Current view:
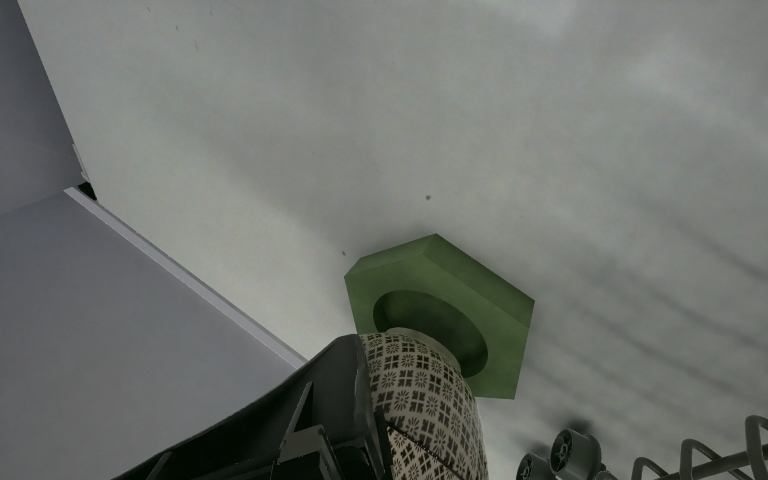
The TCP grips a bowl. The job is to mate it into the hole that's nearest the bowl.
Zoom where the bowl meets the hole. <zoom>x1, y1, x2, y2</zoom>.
<zoom>280, 230, 530, 480</zoom>
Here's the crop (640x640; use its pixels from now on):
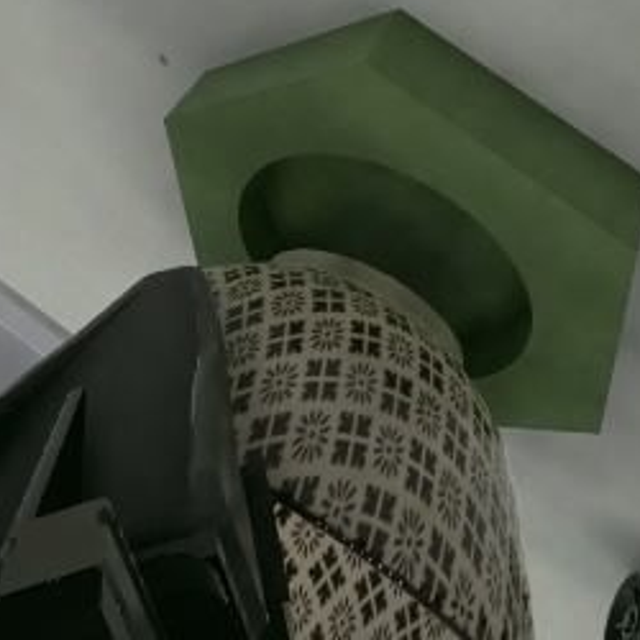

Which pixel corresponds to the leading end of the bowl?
(360,317)

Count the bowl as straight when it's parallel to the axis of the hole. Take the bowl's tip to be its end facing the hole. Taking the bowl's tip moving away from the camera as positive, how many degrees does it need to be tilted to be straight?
6°

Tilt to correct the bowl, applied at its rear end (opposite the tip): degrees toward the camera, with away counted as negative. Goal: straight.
6°

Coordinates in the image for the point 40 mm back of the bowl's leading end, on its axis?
(289,468)

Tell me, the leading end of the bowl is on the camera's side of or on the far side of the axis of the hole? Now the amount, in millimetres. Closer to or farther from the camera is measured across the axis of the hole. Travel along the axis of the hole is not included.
Far side, 10 mm

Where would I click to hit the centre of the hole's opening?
(373,273)

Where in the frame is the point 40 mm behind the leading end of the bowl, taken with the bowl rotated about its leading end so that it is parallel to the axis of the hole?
(290,460)

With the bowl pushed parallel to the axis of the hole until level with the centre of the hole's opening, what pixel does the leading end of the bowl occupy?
(370,298)

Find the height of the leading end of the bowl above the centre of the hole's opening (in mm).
6 mm
